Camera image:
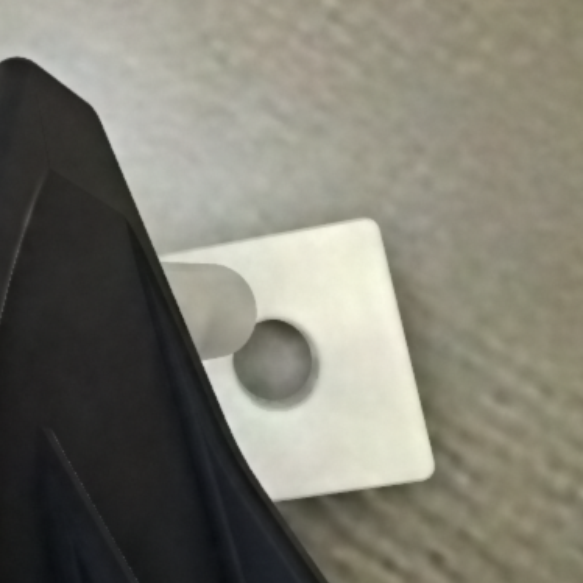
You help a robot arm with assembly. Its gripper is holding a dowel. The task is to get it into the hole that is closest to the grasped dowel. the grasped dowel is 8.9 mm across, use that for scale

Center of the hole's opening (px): (275, 363)
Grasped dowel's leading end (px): (213, 310)
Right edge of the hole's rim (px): (322, 363)
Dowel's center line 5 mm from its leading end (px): (197, 311)
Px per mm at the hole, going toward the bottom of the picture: 9.2

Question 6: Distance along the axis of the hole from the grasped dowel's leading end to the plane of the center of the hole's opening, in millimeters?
Can't tell exactly when looking along the axis: about 15 to 31 mm. A side view would settle it.
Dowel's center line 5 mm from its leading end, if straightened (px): (212, 310)
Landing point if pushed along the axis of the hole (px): (216, 310)

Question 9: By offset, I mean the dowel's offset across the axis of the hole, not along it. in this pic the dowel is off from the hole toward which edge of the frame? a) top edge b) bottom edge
a

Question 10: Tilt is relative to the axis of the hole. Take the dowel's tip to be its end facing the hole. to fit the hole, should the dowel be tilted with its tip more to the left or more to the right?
left

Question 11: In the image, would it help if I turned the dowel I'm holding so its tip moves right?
No
